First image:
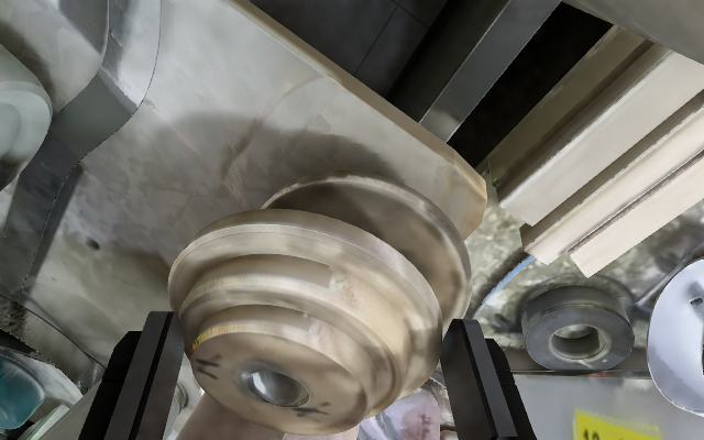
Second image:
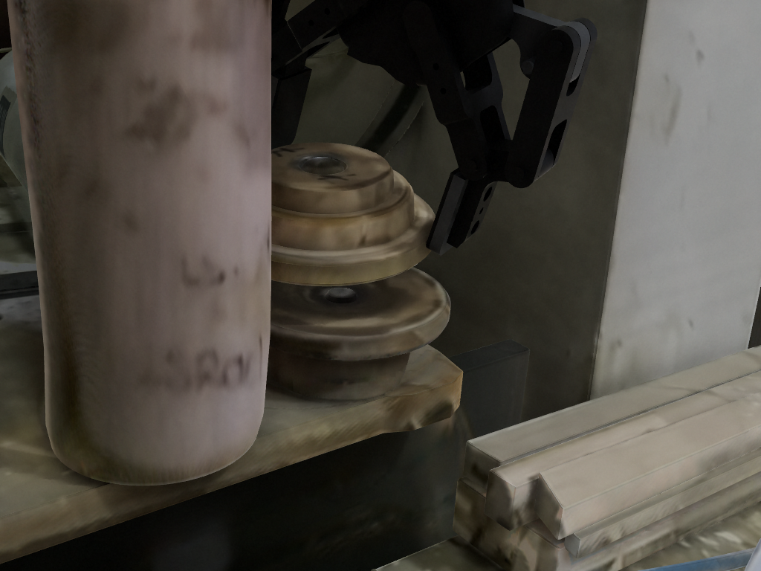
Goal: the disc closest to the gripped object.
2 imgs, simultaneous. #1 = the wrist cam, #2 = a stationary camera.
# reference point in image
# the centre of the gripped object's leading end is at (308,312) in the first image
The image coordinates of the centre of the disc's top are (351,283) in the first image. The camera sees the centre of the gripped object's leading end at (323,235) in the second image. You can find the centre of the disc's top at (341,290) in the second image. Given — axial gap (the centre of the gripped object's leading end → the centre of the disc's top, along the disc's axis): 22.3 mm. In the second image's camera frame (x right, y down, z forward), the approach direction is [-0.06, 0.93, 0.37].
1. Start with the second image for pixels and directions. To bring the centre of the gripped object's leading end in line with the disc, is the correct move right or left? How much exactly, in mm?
right, 9 mm
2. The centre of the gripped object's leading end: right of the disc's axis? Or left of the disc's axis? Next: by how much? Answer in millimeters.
left, 9 mm
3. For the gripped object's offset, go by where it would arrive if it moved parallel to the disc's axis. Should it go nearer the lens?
Yes
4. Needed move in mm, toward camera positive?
7 mm
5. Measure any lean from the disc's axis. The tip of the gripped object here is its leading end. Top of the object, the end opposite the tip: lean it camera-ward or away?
Away
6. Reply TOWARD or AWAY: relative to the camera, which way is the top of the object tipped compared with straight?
TOWARD
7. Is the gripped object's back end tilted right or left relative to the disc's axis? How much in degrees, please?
left, 1 degree
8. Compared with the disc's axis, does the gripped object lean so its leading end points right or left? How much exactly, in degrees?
right, 1 degree
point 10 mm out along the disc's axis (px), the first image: (345,299)
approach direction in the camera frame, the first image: [0.22, -0.52, 0.83]
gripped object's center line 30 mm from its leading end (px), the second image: (324,169)
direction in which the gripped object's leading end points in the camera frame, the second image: [-0.04, 0.88, 0.47]
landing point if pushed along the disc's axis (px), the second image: (321,283)
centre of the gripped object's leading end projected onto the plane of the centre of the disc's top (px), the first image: (324,274)
